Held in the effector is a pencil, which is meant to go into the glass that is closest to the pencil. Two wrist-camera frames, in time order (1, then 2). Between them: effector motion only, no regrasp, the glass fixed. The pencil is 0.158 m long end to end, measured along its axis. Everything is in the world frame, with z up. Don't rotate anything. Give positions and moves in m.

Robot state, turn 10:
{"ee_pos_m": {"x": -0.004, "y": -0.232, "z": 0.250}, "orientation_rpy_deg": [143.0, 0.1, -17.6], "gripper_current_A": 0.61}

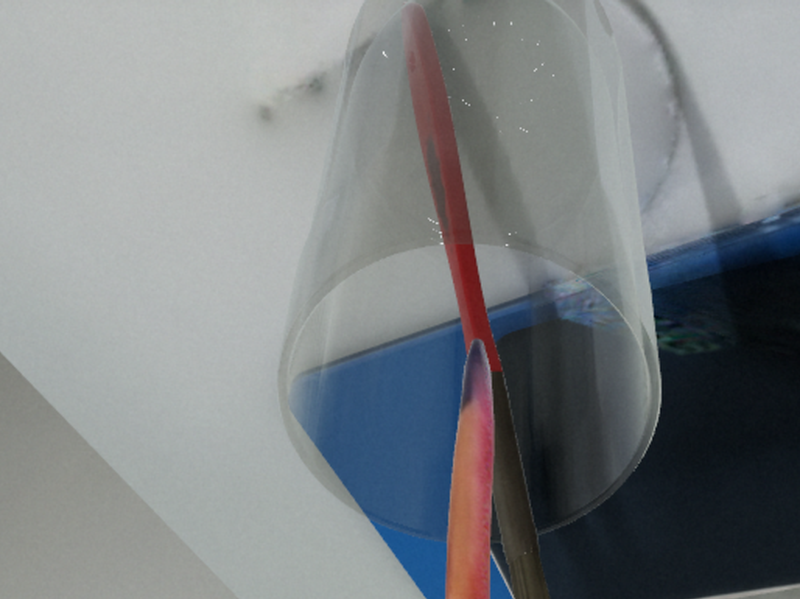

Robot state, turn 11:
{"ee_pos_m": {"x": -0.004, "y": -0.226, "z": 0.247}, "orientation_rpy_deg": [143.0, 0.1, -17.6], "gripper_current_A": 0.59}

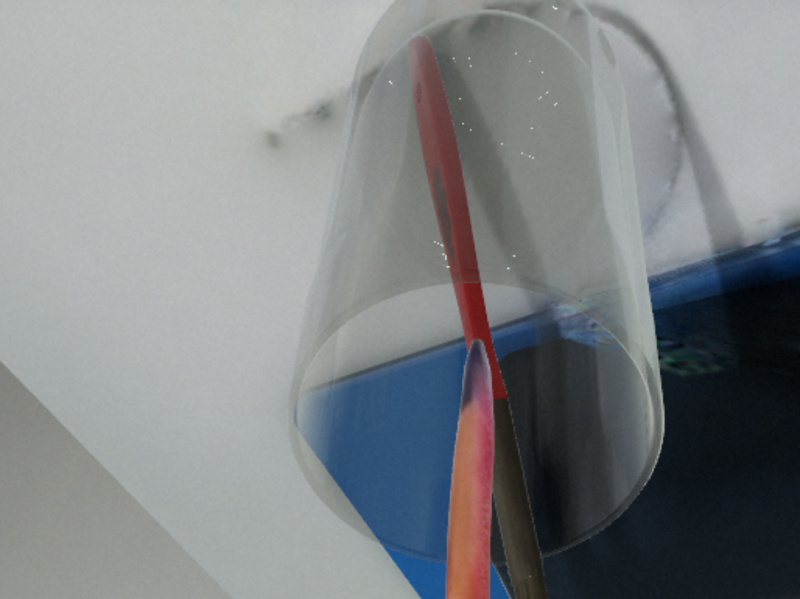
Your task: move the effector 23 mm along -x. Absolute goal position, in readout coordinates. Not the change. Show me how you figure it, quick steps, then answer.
Now at {"x": -0.004, "y": -0.226, "z": 0.247}
Move by {"x": -0.023, "y": 0.000, "z": 0.000}
x: -0.004 - 0.023 = -0.027
y: -0.226 + 0.000 = -0.226
z: 0.247 + 0.000 = 0.247
Answer: {"x": -0.027, "y": -0.226, "z": 0.247}
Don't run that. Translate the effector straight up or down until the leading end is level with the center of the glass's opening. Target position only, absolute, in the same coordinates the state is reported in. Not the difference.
{"x": -0.004, "y": -0.226, "z": 0.247}
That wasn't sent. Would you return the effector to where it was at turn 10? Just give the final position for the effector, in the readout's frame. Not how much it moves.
{"x": -0.004, "y": -0.232, "z": 0.250}
